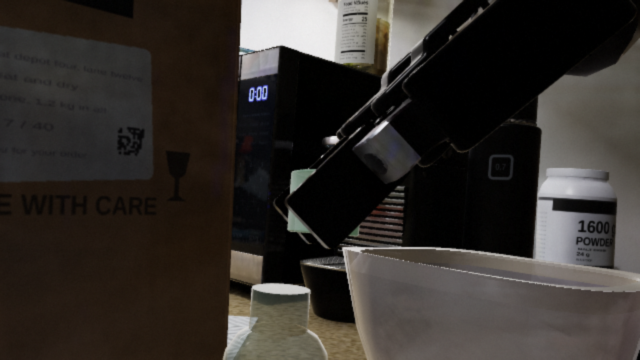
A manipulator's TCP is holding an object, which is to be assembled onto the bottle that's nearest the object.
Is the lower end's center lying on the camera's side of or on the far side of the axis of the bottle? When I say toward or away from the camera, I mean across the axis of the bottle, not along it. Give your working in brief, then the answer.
Lower end at (322, 233), bottle at (281, 288)
Gap along the axis ≈ 18.1 mm
Pushed straight on, it lands at (319, 286)
Its miss has a component of 4.1 px away from the camera
Scale that way ≈ 0.52 px/mm
Offset = 4.1 / 0.52 = 7.9 mm
So: Far side

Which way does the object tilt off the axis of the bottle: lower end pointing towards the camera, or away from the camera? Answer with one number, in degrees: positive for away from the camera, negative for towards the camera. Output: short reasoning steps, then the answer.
If it were straight, the object would be seen about 86° from end-on
It's seen about 91° from end-on
Its upper end leans 91 - 86 = 5° away from the camera, so its lower end points towards the camera
So: -5
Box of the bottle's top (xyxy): [251, 283, 310, 294]
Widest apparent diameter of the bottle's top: 59 px
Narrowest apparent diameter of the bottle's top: 11 px
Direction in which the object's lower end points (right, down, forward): [-0.07, 0.99, -0.11]
